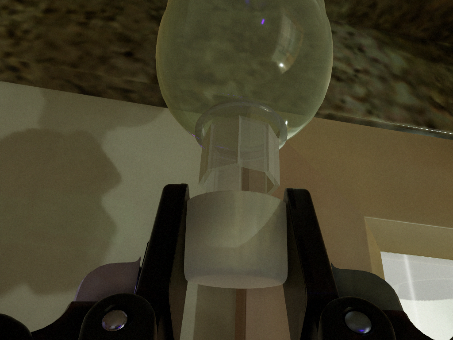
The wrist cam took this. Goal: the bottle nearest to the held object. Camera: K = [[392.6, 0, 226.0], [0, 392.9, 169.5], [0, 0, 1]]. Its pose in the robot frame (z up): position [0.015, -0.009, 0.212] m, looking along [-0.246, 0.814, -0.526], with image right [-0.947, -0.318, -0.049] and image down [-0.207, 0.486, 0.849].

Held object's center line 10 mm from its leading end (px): (235, 245)
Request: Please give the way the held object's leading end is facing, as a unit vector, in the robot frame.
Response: [0.05, -0.12, -0.99]
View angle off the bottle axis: 60 degrees
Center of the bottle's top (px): (238, 185)
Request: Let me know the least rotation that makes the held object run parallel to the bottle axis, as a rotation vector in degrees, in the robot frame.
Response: [7, 3, 0]
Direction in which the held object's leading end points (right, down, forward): [0.04, -0.91, 0.41]
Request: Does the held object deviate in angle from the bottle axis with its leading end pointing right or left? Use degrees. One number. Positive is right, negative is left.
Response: -1
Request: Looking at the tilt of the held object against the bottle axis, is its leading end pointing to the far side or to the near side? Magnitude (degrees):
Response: 8 degrees to the near side
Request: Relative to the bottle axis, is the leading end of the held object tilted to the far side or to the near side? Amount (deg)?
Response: 8 degrees to the near side
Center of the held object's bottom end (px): (236, 208)
